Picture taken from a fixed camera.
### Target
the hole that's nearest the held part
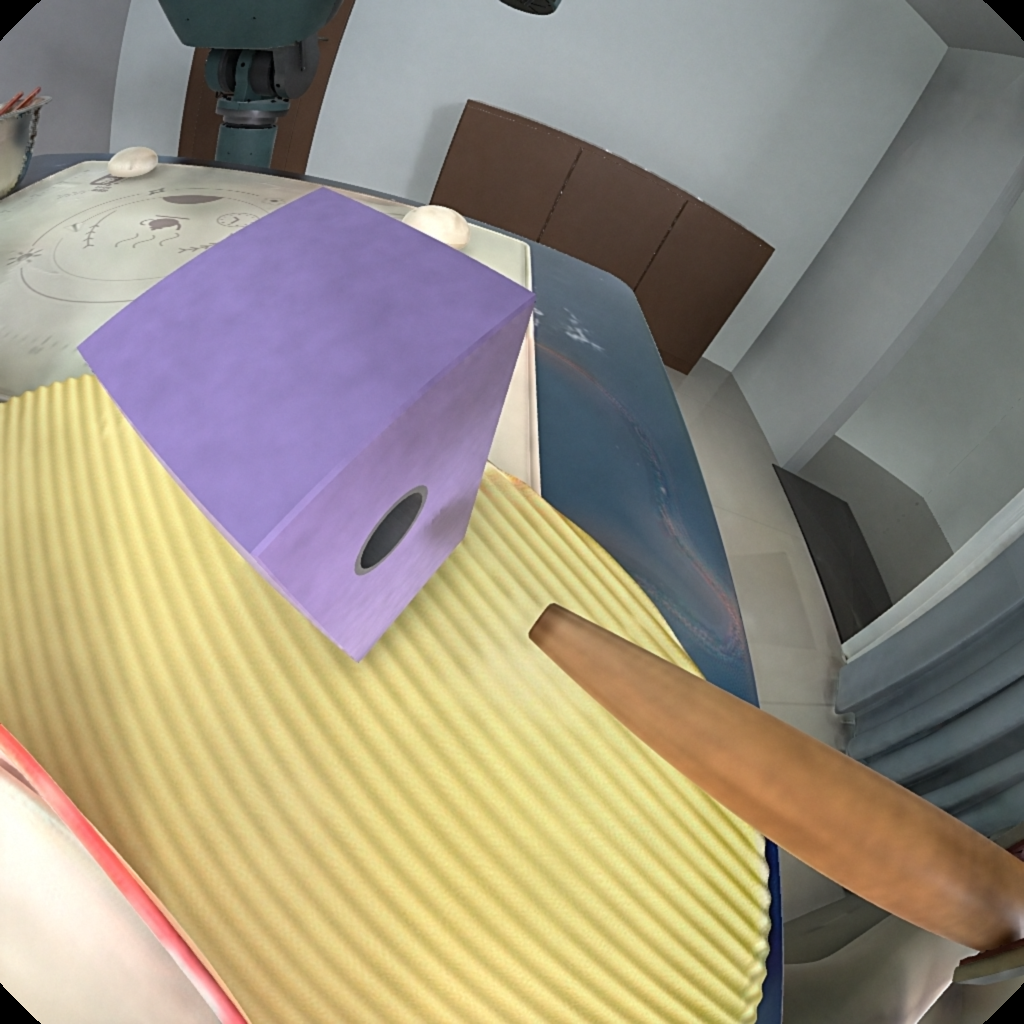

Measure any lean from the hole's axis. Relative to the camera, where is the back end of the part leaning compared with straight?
Toward the camera
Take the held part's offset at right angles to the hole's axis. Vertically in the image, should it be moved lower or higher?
Lower
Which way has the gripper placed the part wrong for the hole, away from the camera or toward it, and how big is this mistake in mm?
Away from the camera, 6.0 mm.
